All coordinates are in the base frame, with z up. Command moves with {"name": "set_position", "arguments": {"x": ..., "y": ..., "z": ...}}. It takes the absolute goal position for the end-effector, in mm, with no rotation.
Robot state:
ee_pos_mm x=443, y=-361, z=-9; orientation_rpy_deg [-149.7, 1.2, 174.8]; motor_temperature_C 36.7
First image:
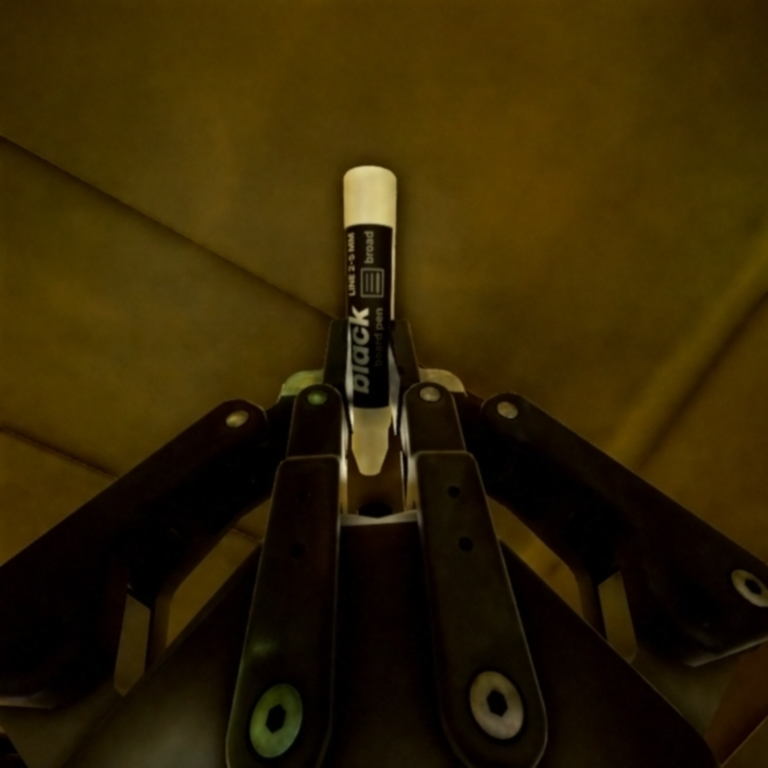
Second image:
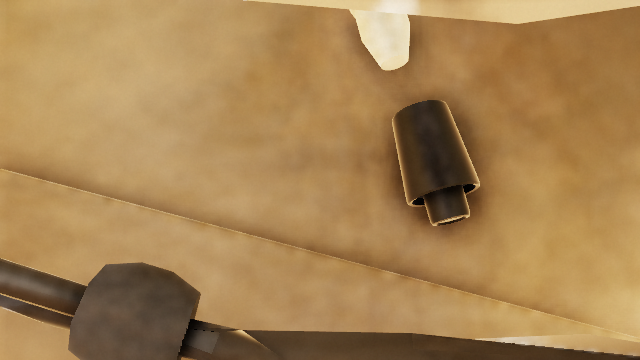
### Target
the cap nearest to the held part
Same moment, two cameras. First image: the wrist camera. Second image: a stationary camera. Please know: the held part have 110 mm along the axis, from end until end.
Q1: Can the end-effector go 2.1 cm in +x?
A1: {"name": "set_position", "arguments": {"x": 464, "y": -361, "z": -9}}
